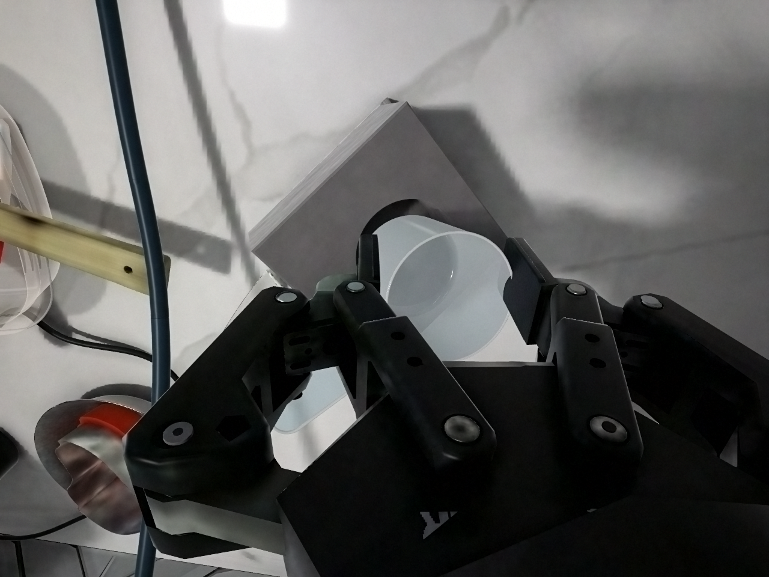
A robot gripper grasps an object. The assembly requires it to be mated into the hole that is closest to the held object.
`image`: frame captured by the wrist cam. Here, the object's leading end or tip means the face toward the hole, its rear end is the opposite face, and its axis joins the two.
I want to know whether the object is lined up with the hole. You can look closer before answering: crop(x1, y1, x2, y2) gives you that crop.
crop(260, 120, 500, 360)
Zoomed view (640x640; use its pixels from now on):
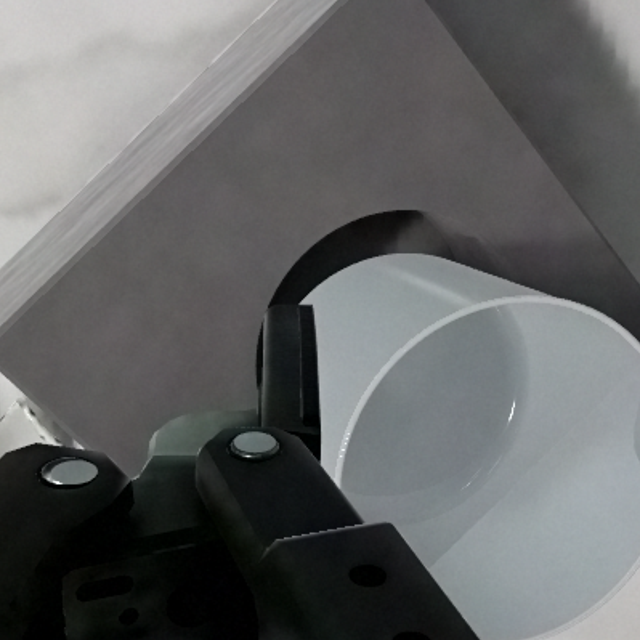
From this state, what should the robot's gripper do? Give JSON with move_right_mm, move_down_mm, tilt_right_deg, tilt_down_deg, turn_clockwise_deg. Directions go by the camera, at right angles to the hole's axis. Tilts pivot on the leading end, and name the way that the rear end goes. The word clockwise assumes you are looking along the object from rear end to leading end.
{"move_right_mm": 1.2, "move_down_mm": -5.0, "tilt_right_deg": 1, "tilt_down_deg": 1, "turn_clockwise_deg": 0}
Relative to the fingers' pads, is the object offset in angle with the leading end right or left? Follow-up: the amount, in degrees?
left, 13 degrees
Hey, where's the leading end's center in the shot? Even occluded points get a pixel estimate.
x=394, y=390
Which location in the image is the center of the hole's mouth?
x=398, y=358
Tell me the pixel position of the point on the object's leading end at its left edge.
x=260, y=401
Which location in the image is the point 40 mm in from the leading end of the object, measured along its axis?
x=490, y=463
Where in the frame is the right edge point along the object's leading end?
x=520, y=380
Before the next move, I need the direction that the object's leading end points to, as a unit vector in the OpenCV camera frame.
[-0.27, -0.29, 0.92]
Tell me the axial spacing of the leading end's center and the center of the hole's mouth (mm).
1.4 mm
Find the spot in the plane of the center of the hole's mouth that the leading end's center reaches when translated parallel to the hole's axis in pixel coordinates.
x=391, y=388
